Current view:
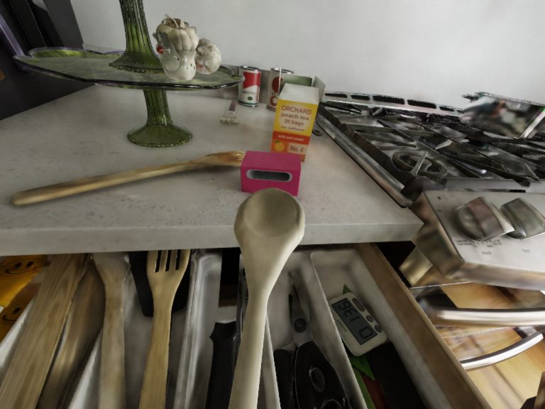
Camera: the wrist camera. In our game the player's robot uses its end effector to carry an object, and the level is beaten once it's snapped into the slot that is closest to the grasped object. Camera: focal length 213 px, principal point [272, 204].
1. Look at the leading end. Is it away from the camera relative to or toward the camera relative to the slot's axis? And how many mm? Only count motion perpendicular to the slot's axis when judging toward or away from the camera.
31.4 mm toward
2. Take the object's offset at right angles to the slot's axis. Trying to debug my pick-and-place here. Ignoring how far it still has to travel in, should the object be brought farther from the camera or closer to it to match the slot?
Farther
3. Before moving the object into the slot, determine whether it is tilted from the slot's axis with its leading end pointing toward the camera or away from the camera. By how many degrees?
1° toward
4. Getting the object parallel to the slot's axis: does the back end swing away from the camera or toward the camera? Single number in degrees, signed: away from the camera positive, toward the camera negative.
-1
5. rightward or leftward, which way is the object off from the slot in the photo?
rightward
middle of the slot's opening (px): [269, 175]
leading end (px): [273, 190]
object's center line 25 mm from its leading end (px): [271, 206]
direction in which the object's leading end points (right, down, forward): [0.08, -0.61, 0.79]
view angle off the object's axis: 34°
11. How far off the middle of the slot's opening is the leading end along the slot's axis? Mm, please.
Unclear at this size: about 69 to 99 mm. A closer look would settle it.
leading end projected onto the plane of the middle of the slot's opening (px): [278, 154]
